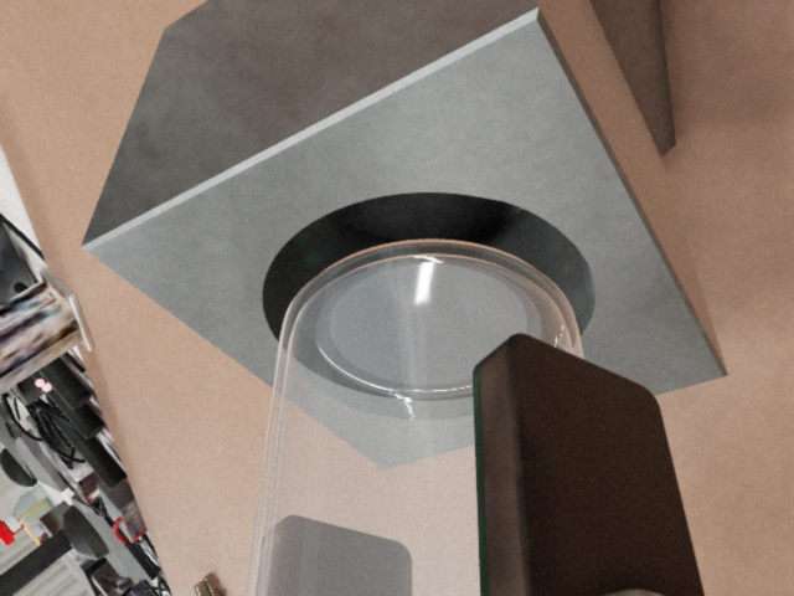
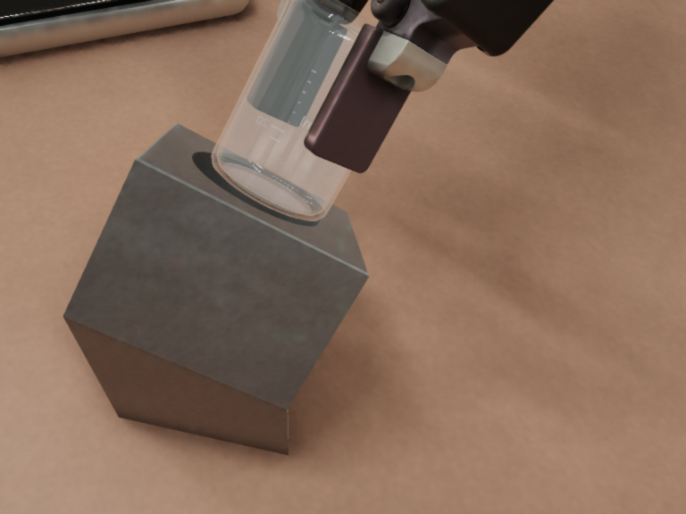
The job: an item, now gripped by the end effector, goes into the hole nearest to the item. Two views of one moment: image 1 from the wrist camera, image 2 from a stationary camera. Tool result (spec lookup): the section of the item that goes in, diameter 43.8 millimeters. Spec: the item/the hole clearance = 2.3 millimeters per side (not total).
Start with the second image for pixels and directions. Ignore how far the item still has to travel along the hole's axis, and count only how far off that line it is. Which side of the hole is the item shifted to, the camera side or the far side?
The camera side, 1.4 mm.
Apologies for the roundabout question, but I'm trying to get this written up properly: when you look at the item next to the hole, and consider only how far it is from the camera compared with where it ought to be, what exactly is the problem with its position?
It's too close to the camera
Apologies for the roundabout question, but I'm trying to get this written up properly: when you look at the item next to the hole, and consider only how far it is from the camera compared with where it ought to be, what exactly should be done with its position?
Move it farther from the camera
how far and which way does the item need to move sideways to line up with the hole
2.9 mm left
